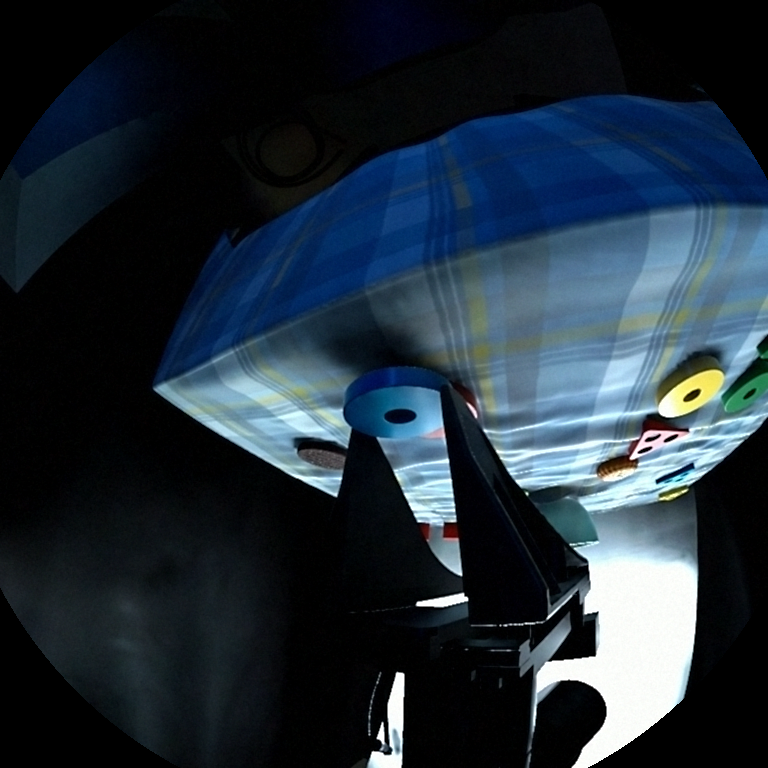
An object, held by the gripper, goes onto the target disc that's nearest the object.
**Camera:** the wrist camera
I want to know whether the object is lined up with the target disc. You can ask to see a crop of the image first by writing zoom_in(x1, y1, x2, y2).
zoom_in(220, 260, 490, 530)
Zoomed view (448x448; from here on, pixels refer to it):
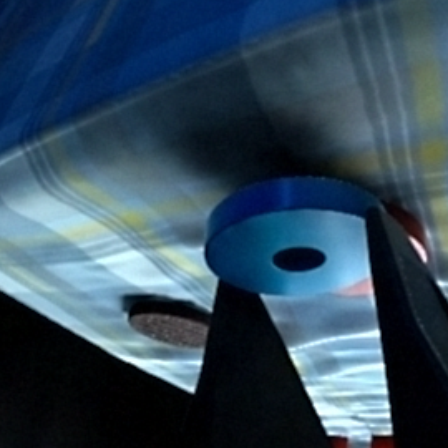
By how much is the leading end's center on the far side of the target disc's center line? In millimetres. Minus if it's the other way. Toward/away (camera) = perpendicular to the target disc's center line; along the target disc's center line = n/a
-22.2
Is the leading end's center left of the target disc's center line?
Yes
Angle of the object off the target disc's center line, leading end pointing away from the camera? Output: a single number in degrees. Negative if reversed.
-1
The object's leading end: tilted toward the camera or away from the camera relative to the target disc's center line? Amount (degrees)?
Toward, 1°
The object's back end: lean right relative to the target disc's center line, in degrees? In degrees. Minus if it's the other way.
+8
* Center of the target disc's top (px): [349, 263]
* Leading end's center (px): [296, 230]
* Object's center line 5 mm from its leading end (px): [297, 248]
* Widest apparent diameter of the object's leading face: 182 px
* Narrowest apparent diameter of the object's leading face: 95 px
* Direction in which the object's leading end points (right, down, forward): [-0.02, -0.83, 0.55]
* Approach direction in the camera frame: [0.12, -0.82, 0.56]
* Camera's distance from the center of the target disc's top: 14.4 cm
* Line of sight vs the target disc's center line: 62°
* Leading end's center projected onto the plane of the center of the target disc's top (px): [298, 217]
